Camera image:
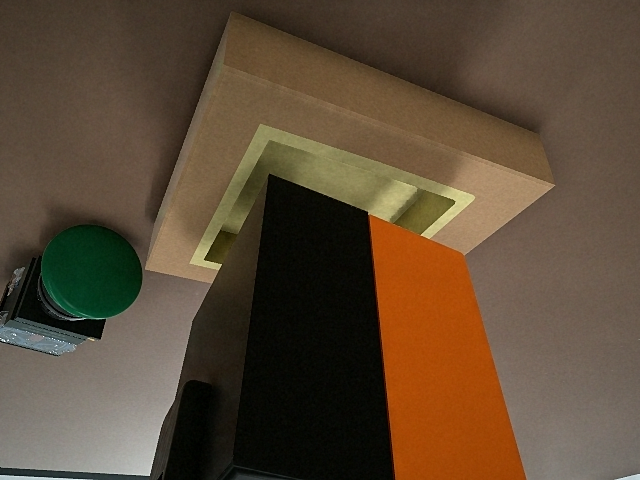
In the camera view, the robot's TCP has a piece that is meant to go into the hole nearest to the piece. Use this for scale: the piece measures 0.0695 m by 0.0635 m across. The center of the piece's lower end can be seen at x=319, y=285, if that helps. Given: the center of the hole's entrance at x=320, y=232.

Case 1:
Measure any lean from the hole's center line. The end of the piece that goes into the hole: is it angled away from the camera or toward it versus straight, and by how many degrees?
Away from the camera, 13°

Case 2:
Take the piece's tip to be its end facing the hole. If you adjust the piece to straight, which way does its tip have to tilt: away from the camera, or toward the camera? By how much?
Toward the camera, 13 degrees

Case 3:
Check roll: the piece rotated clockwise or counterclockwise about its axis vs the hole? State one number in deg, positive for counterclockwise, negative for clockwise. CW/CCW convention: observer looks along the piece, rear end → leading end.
-1

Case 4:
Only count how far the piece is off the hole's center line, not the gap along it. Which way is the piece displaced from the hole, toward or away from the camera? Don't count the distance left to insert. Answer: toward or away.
toward

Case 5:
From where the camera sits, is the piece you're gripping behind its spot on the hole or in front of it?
In front

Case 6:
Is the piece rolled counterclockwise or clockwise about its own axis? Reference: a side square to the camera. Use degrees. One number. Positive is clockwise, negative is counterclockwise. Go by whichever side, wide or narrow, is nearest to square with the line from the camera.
+26
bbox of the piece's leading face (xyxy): [192, 171, 464, 365]
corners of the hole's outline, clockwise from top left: x=269, y=138, x=459, y=200, x=354, y=294, x=203, y=260
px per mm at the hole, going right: 2.8
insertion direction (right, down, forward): [0.00, -0.83, 0.56]
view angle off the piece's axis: 48°
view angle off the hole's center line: 55°
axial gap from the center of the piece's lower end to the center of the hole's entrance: 23.2 mm
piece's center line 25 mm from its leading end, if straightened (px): x=319, y=360
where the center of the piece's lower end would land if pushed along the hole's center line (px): x=319, y=227
